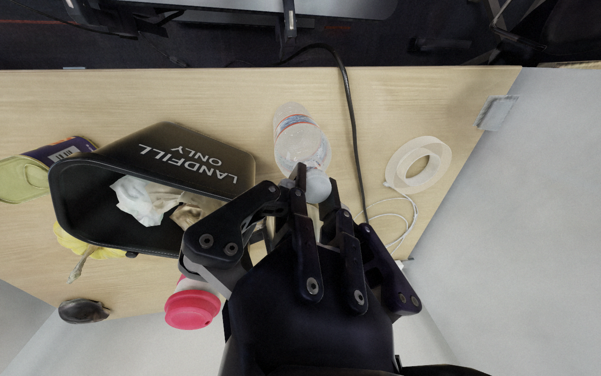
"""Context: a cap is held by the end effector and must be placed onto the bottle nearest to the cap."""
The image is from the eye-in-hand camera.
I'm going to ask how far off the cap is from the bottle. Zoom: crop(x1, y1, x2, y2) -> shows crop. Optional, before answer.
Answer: crop(270, 120, 370, 220)
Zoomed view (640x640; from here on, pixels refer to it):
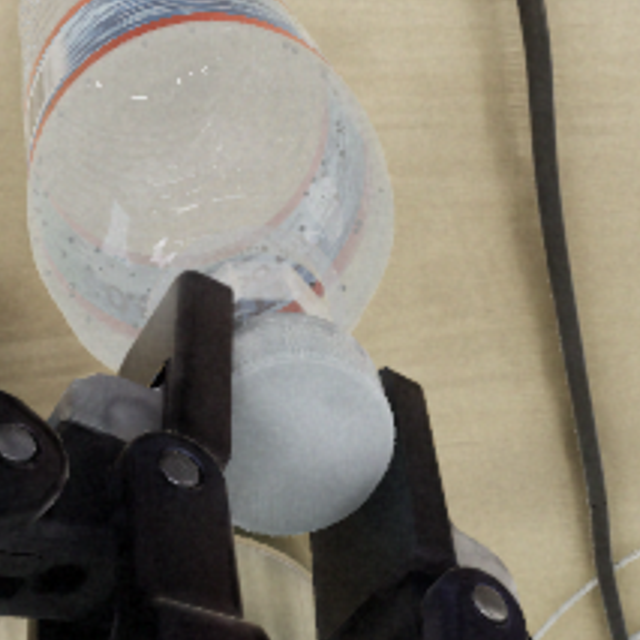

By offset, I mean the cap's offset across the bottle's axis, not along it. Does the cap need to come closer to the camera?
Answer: Yes.

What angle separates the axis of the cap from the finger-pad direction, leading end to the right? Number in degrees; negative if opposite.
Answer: 0

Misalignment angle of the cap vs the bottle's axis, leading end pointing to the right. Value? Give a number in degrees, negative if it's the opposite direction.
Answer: 0

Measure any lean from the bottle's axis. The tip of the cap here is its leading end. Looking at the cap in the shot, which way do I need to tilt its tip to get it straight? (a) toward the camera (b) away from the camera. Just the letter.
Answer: a

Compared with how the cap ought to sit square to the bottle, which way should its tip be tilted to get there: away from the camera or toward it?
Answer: Toward it

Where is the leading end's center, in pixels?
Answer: (277, 407)

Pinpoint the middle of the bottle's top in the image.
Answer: (259, 357)

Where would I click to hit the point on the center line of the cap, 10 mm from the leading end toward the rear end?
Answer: (289, 442)

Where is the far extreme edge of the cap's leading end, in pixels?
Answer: (306, 490)

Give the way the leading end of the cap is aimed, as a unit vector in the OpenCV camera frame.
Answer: [-0.09, -0.47, 0.88]

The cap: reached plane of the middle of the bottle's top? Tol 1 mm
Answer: no

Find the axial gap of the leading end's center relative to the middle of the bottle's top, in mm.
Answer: 11 mm

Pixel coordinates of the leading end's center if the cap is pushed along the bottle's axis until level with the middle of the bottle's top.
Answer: (263, 366)
